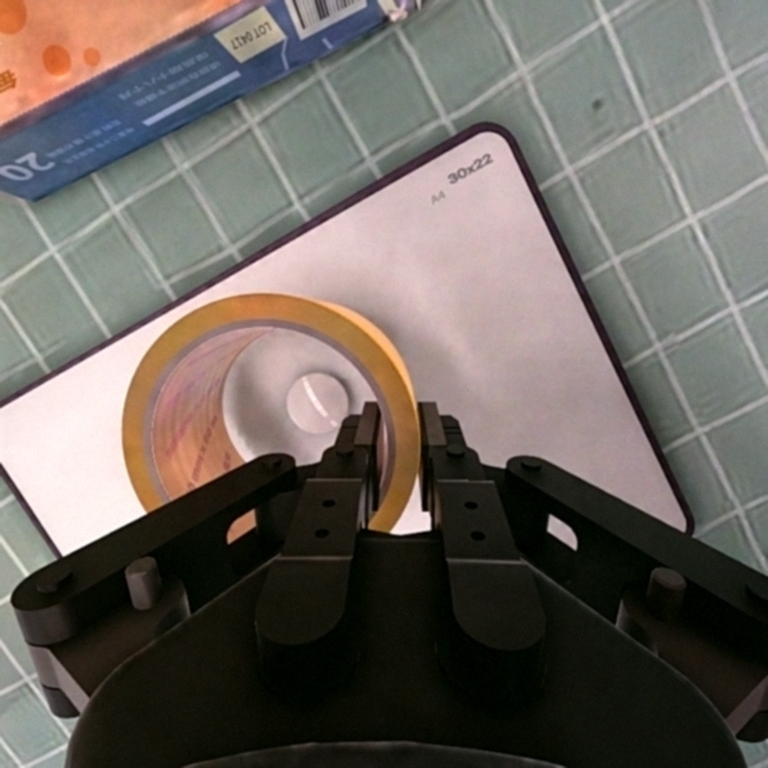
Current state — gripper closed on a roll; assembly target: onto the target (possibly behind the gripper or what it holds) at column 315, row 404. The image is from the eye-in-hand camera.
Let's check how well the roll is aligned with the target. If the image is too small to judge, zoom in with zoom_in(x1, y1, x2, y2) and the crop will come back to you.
zoom_in(110, 280, 420, 590)
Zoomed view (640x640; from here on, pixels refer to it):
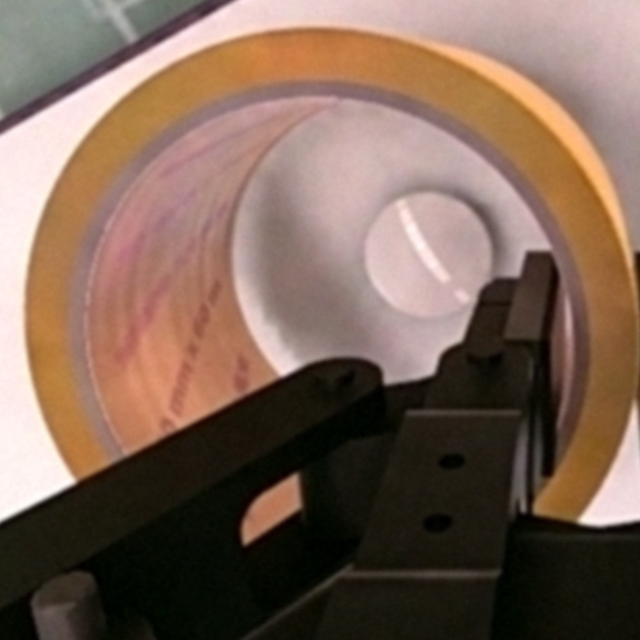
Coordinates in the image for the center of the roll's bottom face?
(405, 266)
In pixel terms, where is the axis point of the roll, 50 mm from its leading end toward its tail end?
(338, 334)
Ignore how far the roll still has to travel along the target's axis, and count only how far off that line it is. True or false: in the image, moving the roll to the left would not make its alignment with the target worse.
False
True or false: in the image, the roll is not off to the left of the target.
False
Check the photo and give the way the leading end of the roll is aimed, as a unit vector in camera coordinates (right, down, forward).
[0.04, -0.16, 0.99]
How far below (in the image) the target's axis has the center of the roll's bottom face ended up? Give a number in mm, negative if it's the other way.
0.0
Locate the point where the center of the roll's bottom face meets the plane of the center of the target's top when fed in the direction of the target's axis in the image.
(414, 257)
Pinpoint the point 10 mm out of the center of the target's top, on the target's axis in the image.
(415, 267)
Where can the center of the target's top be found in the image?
(424, 257)
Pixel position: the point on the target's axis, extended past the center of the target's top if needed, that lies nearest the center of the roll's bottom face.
(416, 266)
